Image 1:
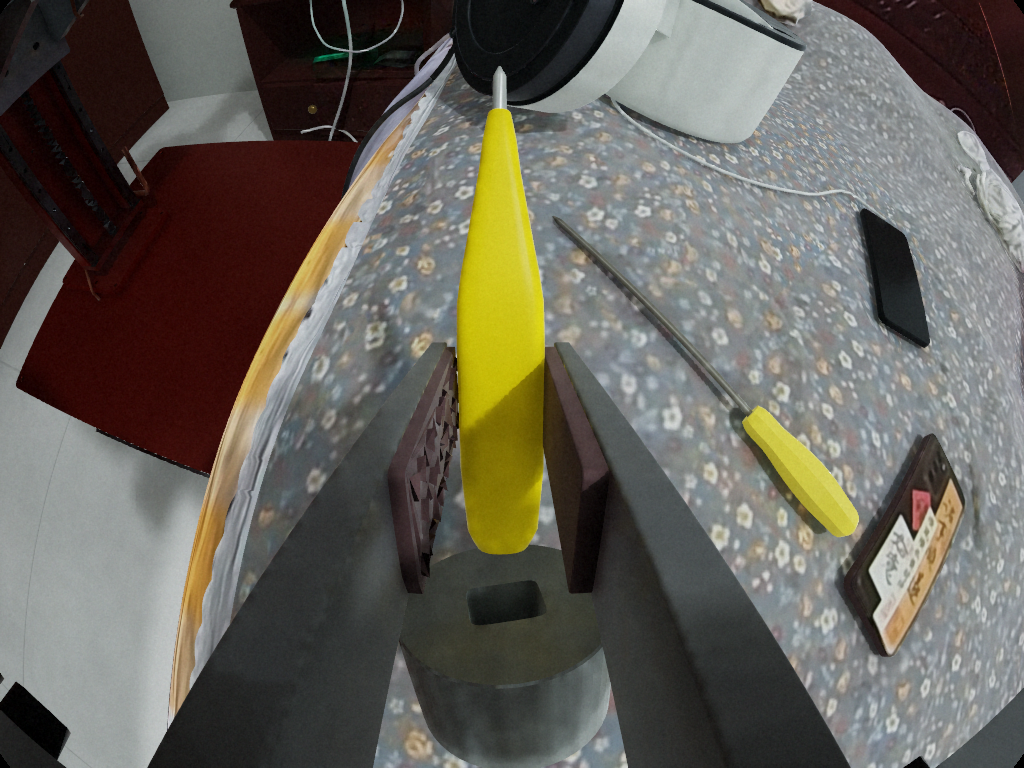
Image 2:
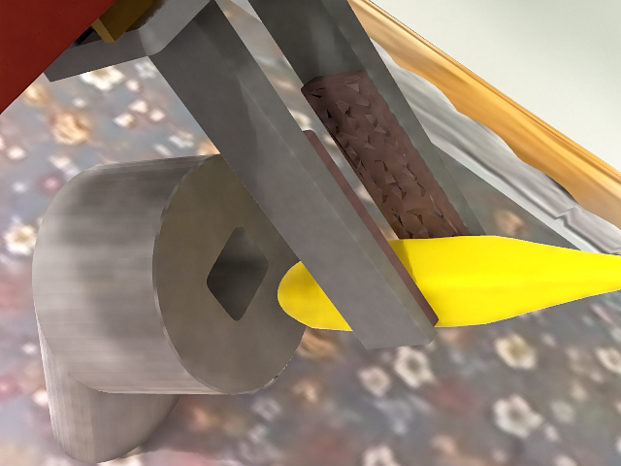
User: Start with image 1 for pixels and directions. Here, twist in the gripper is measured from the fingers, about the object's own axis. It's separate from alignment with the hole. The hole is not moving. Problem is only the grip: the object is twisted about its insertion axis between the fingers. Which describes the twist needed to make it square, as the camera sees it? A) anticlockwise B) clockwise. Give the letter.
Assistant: B
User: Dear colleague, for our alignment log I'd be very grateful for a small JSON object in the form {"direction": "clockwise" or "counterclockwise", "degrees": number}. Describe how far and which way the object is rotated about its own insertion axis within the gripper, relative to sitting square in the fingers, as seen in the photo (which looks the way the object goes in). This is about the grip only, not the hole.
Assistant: {"direction": "counterclockwise", "degrees": 3}
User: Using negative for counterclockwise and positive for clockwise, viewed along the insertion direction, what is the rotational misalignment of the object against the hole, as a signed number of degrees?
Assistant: +6°
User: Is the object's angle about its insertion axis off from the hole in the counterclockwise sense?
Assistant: No.
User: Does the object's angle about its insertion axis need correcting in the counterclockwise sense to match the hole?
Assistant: Yes.
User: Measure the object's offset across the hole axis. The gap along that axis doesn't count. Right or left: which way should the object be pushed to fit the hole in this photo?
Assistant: It should be pushed to the left.
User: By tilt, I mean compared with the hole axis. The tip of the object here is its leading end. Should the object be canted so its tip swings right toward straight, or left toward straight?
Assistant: Right
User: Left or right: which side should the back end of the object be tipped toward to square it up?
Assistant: Left
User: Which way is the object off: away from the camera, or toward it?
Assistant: away
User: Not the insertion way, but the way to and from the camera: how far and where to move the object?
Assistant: 5 mm closer to the camera
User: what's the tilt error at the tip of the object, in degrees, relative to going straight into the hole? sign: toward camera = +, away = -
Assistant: -4°
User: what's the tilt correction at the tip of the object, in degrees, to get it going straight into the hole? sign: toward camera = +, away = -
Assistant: +4°
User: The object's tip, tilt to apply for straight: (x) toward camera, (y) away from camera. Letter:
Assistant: x
